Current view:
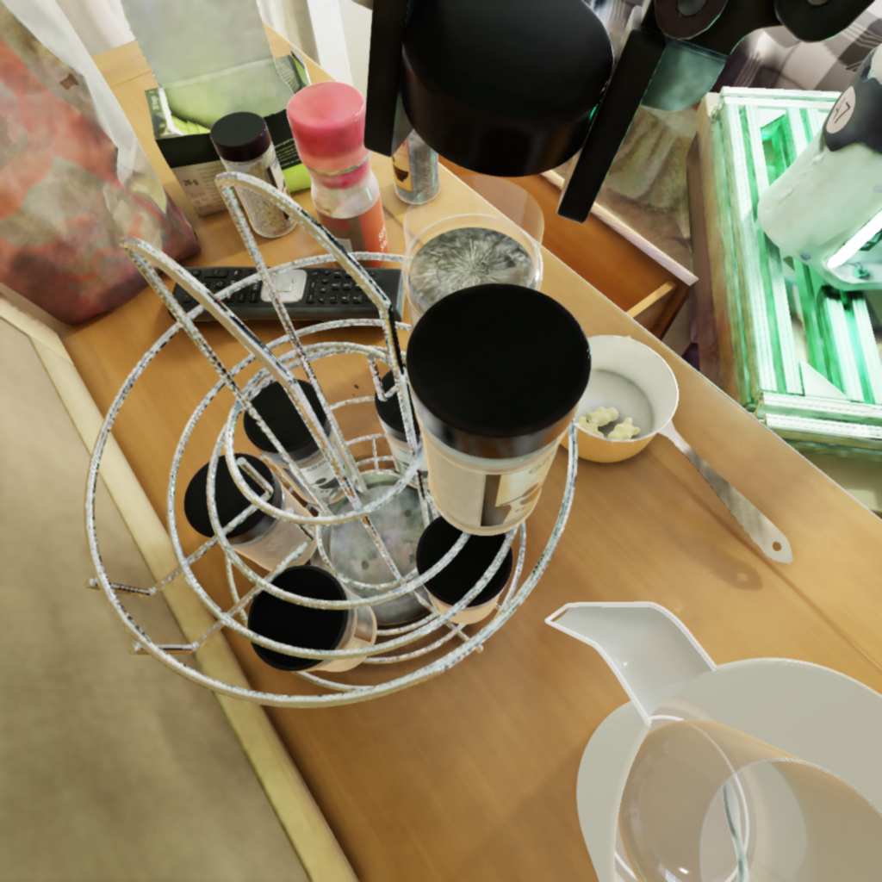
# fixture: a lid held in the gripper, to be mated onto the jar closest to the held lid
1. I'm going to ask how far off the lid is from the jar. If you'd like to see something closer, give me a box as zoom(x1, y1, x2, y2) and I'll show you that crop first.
zoom(260, 0, 760, 500)
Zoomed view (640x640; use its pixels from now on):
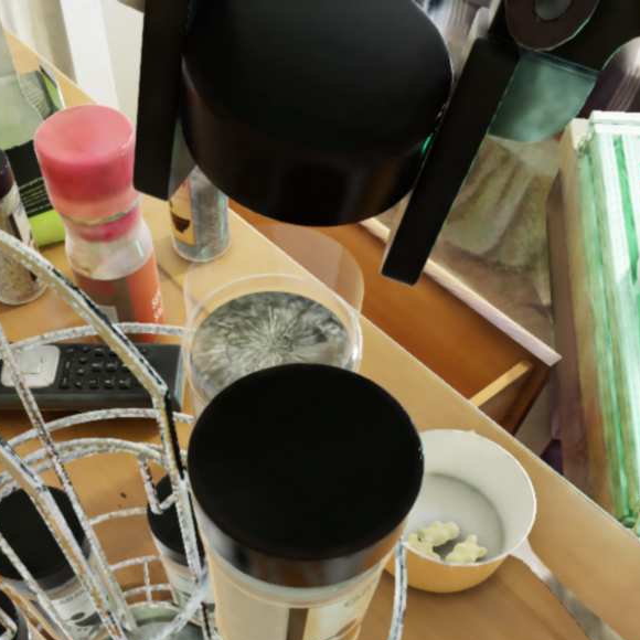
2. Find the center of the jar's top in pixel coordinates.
[271, 334]
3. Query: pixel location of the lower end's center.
[305, 127]
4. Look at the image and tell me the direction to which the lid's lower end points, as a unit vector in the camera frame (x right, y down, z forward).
[-0.09, 0.28, 0.96]
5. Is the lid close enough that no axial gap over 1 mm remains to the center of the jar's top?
No
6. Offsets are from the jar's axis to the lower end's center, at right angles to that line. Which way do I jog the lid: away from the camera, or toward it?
toward
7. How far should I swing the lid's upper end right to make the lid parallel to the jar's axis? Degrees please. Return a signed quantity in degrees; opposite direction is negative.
-8
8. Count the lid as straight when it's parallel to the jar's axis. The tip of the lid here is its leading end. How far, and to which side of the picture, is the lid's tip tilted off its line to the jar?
8° to the left
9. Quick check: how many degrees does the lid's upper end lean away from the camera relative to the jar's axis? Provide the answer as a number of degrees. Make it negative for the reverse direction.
-8
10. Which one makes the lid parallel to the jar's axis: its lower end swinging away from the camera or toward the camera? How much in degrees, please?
Toward, 8°
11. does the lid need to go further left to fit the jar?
yes
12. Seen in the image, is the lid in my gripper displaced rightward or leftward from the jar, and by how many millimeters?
Rightward, 4.9 mm
